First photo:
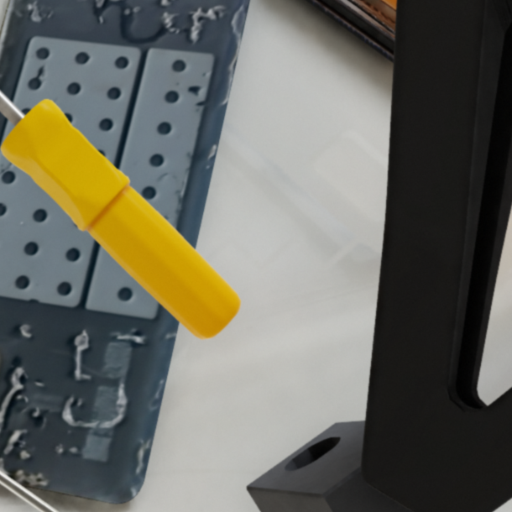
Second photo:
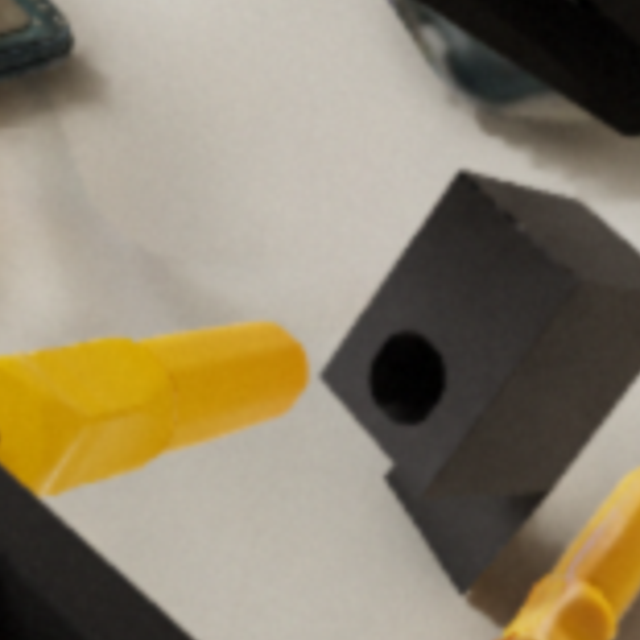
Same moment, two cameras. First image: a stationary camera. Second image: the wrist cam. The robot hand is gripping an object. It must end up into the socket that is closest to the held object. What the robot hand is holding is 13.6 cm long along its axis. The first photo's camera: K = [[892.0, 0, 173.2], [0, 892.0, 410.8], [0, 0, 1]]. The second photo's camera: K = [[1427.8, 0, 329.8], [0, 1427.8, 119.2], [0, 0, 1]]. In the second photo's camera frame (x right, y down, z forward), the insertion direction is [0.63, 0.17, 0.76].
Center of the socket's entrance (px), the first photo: (312, 453)
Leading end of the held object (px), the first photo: (225, 323)
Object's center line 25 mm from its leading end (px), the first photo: (129, 229)
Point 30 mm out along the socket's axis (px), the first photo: (232, 323)
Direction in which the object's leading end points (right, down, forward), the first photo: [0.71, 0.68, 0.19]
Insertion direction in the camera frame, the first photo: [0.53, 0.84, 0.11]
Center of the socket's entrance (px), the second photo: (406, 378)
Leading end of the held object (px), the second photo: (273, 367)
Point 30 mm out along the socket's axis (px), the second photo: (259, 369)
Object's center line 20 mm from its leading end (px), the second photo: (182, 389)
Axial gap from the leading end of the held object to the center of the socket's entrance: 31 mm
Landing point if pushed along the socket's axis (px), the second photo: (424, 376)
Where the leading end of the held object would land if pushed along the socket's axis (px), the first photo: (308, 459)
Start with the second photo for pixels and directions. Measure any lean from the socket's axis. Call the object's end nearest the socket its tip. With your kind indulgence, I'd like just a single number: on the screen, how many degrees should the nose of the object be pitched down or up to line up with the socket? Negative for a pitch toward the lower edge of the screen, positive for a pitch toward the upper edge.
-8°
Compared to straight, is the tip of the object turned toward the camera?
No
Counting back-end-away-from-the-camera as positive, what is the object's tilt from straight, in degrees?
-13 degrees
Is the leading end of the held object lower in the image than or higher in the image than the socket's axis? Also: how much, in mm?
0 mm
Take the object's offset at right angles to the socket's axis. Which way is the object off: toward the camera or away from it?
Toward the camera, 3 mm.
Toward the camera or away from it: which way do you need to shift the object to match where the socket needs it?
Away
